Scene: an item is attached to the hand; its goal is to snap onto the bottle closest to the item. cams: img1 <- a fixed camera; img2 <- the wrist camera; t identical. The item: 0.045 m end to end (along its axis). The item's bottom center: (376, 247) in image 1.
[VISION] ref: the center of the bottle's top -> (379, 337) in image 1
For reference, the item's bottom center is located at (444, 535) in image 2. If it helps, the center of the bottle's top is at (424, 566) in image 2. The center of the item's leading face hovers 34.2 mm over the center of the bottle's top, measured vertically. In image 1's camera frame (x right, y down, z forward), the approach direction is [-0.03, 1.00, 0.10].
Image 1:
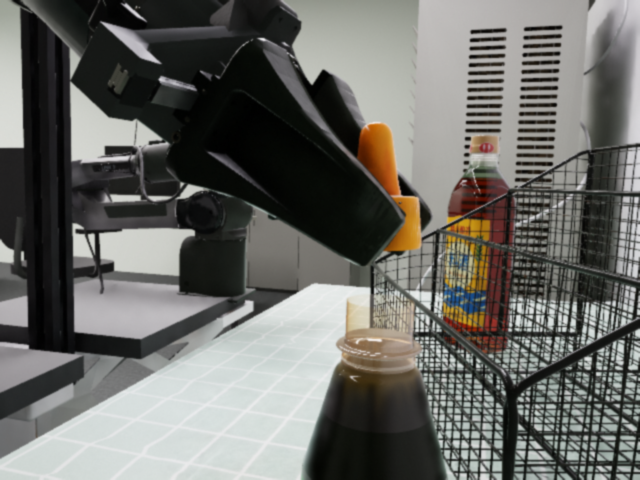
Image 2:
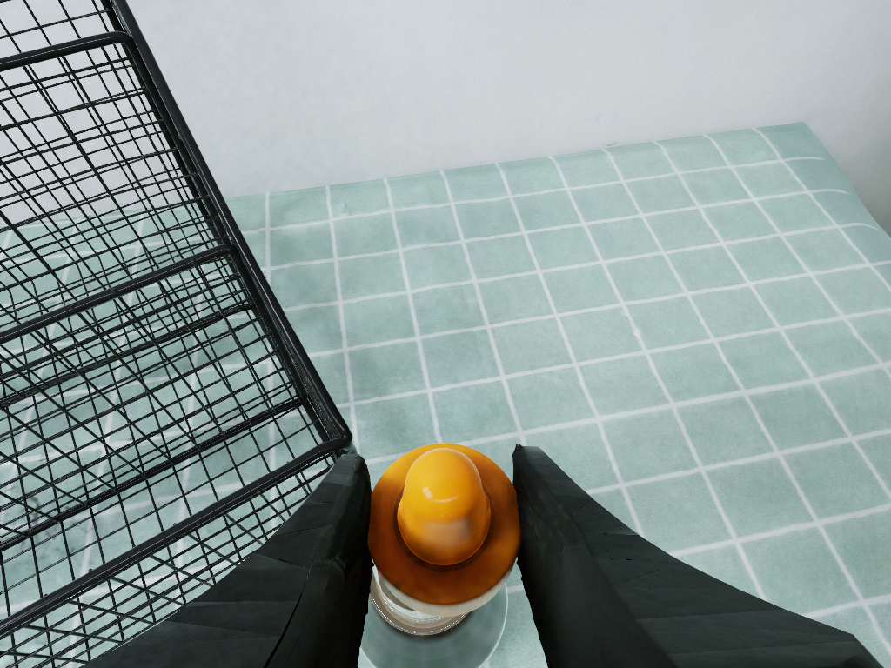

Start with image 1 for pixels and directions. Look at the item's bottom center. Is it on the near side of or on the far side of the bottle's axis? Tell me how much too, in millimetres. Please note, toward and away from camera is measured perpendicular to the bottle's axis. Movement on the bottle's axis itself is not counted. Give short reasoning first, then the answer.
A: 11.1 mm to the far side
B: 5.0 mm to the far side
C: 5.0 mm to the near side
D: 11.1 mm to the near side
Bottom at (376, 247), bottle at (379, 337)
Gap along the axis ≈ 34.2 mm
Pushed straight on, it lands at (373, 340)
Its miss has a component of 3.7 px to the near side
Scale that way ≈ 0.74 px/mm
Offset = 3.7 / 0.74 = 5.0 mm
So: C
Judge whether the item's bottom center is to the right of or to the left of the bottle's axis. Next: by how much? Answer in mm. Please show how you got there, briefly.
Bottom at (376, 247), bottle at (379, 337)
Gap along the axis ≈ 34.2 mm
Pushed straight on, it lands at (373, 340)
Its miss has a component of 5.4 px left
Scale that way ≈ 2.71 px/mm
Offset = 5.4 / 2.71 = 2.0 mm
So: 2.0 mm left
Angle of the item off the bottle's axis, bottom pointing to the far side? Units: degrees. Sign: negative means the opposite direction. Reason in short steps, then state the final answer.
If it were straight, the item would be seen about 84° from end-on
It's seen about 85° from end-on
Its upper end leans 85 - 84 = 1° to the far side, so its bottom points to the near side
So: -1
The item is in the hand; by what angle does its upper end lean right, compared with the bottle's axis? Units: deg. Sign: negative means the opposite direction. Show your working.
Bottom at (376, 247)
30 mm back along its center line: (376, 163)
If it were straight, that would be at (380, 163)
The difference has a component of 3.7 px left
At about 2.82 px/mm, that's 3.7 / 2.82 = 1.3 mm
Its upper end leans asin(1.3 / 30) = 2° that way, so its bottom points right
So: -2
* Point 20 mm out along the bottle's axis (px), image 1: (381, 284)
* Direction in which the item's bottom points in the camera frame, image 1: [0.01, 1.00, 0.06]
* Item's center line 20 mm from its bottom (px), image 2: (444, 514)
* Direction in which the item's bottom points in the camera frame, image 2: [0.00, 0.51, 0.86]
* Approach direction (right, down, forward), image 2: [0.00, 0.56, 0.83]
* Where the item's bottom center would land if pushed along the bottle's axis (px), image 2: (444, 566)
